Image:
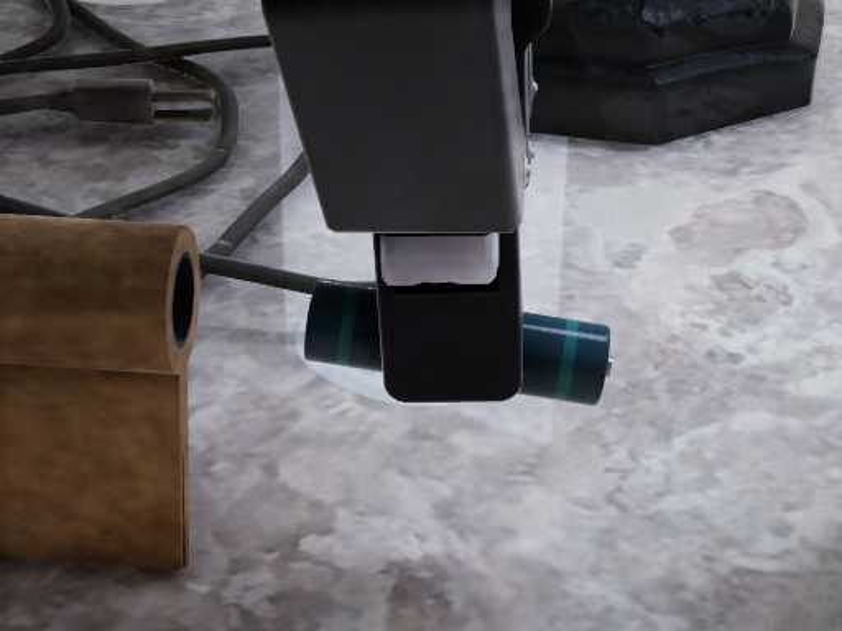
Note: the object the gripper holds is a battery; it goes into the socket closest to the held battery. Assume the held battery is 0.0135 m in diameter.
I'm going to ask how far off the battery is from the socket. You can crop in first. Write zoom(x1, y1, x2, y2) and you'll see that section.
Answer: zoom(100, 100, 600, 600)
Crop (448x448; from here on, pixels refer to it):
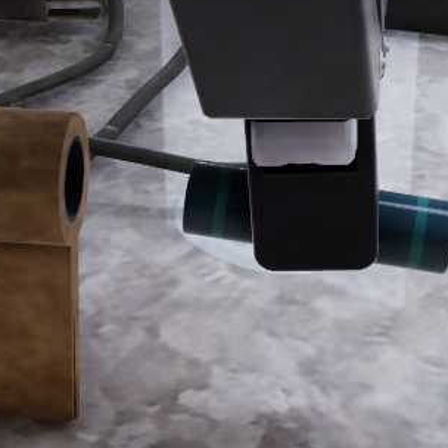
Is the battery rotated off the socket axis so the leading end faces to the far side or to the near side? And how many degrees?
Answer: 5° to the near side
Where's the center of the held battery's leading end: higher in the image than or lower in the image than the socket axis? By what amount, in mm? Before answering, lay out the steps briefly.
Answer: Leading end at [186, 196], socket at [74, 179]
Gap along the axis ≈ 20.4 mm
Pushed straight in, it lands at [77, 189]
Its miss has a component of 9.9 px toward the bottom of the picture
Scale that way ≈ 5.43 px/mm
Offset = 9.9 / 5.43 = 1.8 mm
Answer: 1.8 mm lower
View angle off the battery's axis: 86°
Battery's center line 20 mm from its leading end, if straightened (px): [294, 203]
